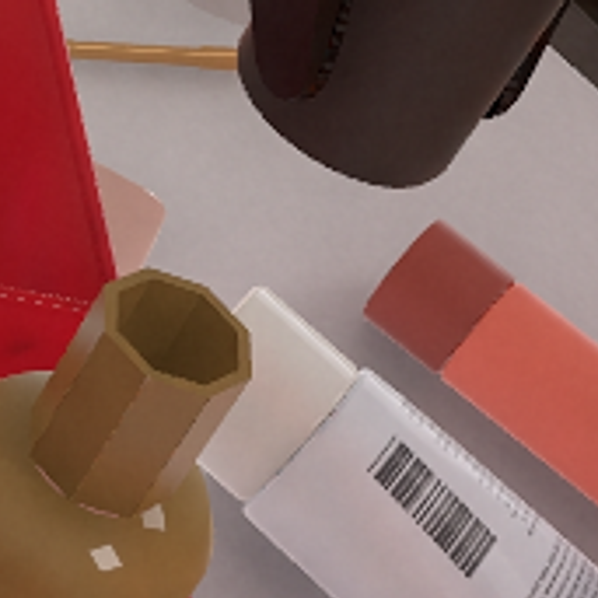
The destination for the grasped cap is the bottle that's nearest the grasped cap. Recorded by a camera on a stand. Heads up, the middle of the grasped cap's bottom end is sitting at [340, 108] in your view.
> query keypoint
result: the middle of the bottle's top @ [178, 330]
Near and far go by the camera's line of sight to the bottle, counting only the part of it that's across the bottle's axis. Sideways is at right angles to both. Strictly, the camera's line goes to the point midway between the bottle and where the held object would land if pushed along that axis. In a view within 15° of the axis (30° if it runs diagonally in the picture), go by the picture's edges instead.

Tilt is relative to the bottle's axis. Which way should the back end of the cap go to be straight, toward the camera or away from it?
Toward the camera, by 3.0°.
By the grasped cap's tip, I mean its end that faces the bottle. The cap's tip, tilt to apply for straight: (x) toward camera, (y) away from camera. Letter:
y
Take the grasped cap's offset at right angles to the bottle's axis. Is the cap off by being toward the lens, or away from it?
Toward the lens, 6.8 mm.
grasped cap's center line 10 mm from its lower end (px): [395, 23]
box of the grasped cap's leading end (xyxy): [231, 26, 446, 194]
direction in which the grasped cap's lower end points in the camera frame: [-0.41, 0.64, 0.65]
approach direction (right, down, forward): [-0.38, 0.62, 0.68]
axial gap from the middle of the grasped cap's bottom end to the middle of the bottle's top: 36.7 mm
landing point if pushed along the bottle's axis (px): [169, 374]
